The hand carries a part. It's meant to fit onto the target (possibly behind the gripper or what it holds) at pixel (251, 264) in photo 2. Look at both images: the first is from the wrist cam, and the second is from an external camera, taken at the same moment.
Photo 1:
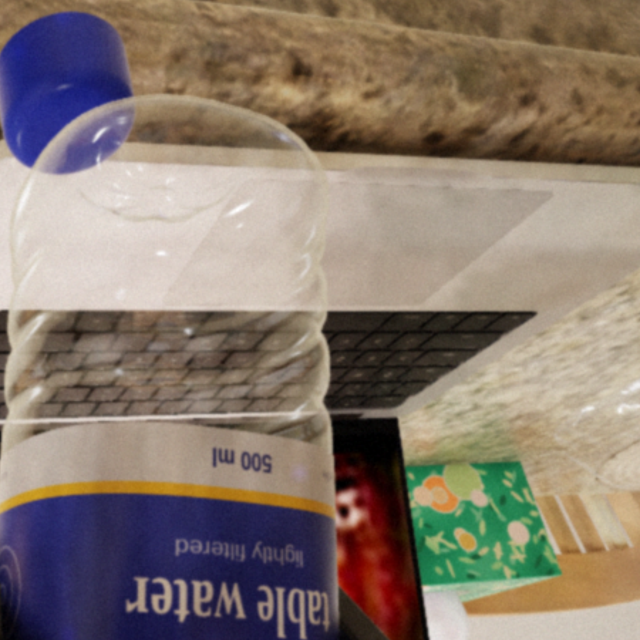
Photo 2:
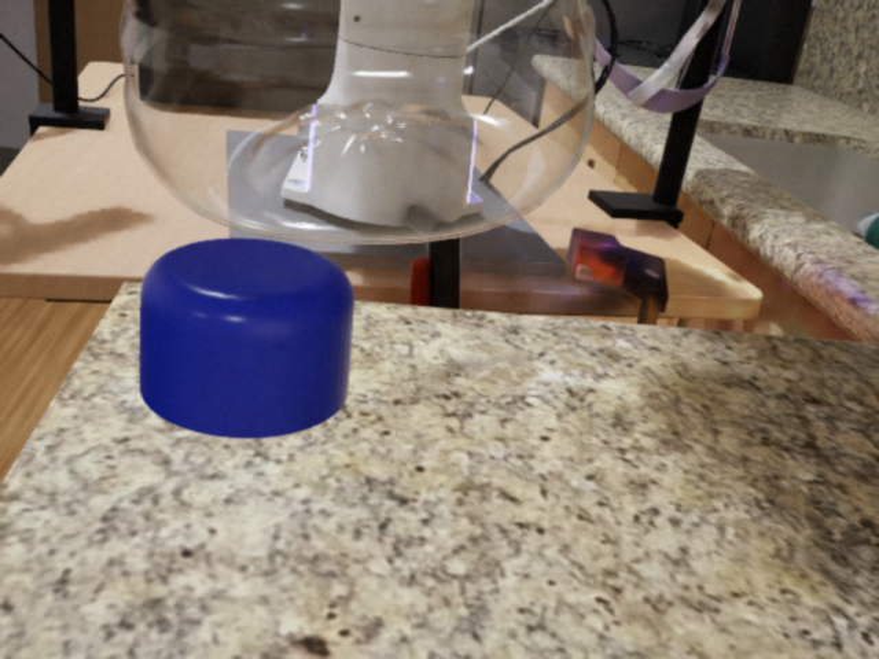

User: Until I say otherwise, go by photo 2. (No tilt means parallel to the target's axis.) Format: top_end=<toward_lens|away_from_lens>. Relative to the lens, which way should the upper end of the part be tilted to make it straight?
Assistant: top_end=away_from_lens
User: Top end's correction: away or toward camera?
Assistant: away
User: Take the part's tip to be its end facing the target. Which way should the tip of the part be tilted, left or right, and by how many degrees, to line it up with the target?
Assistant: Left, 7 degrees
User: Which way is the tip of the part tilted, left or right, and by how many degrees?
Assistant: Right, 7 degrees
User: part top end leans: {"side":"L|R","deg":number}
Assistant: {"side":"L","deg":7}
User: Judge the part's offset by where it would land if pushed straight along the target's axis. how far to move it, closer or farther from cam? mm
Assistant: closer, 6.9 mm
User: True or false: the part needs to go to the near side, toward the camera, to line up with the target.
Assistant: True
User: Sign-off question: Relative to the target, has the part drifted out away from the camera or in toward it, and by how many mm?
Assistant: Out away from the camera, 6.9 mm
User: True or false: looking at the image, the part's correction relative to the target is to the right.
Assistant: False
